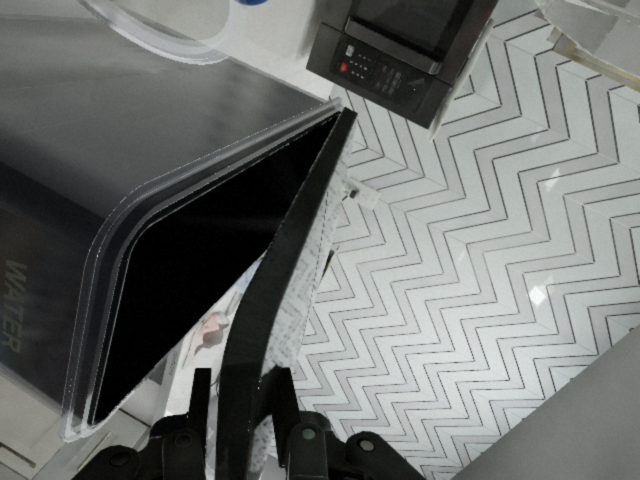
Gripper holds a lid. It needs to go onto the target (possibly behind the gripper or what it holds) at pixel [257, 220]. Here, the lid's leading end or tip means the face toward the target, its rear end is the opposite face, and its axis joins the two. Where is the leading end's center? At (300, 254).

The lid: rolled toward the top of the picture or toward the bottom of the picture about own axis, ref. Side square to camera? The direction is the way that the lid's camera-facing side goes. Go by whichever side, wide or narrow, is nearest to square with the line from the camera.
Down
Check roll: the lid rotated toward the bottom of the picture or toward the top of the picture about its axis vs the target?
Down
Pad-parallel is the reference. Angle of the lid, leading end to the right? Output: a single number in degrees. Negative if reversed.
-71
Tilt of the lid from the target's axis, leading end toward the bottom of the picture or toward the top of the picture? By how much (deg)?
Down, 15°
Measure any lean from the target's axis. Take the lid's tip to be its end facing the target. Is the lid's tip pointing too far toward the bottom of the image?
Yes
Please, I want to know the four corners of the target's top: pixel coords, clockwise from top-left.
(122, 222), (348, 102), (297, 220), (75, 457)
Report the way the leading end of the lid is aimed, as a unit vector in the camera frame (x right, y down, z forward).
[-0.97, -0.22, 0.07]
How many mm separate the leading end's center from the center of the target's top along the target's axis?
35.9 mm
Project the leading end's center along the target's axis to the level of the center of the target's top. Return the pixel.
(253, 228)
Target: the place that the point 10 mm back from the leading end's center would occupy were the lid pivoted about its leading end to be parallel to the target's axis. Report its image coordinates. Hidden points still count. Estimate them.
(313, 261)
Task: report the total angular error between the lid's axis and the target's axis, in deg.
15°
